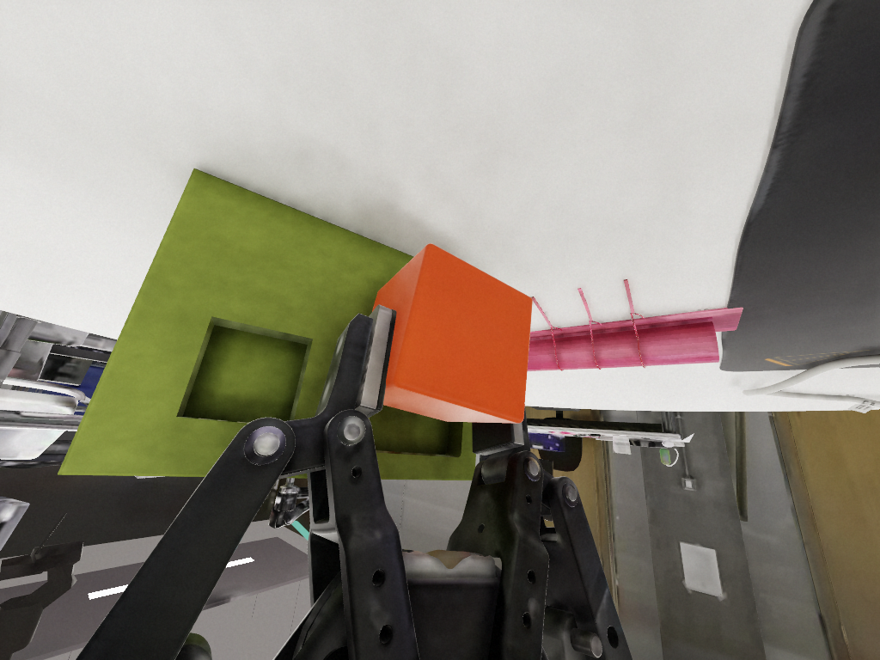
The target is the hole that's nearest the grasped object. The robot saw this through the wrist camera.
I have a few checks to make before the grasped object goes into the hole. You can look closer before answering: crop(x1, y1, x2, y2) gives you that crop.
crop(260, 150, 640, 530)
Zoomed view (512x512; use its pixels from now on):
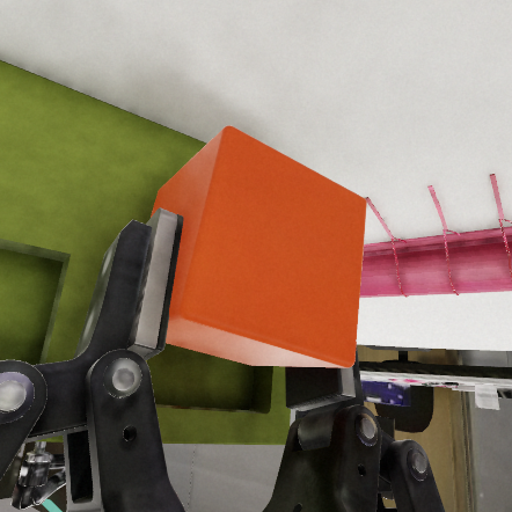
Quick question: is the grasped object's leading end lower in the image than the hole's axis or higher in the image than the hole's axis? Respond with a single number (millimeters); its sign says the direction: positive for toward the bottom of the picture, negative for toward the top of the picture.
-20.9
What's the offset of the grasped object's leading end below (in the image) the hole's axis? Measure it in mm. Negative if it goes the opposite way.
-20.9
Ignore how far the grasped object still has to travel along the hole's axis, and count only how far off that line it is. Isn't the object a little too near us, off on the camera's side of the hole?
Yes
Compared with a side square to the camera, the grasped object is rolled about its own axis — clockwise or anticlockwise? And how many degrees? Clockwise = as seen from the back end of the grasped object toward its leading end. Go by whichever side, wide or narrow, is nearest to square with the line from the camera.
36.0° clockwise
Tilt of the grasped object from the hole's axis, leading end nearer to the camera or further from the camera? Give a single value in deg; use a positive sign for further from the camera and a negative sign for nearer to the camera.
0.5
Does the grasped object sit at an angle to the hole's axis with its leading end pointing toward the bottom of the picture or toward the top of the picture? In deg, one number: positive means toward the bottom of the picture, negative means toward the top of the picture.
0.7
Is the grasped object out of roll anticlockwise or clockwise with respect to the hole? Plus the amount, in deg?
6.2° clockwise
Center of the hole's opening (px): [218, 335]
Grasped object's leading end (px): [205, 278]
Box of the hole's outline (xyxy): [139, 253, 278, 414]
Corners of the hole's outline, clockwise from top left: [164, 253], [278, 281], [270, 414], [139, 406]
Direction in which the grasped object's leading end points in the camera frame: [-0.52, 0.24, 0.82]
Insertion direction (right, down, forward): [-0.53, 0.23, 0.82]
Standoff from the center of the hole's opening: 8.9 mm
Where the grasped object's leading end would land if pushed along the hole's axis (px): [194, 281]
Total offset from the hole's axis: 21.7 mm
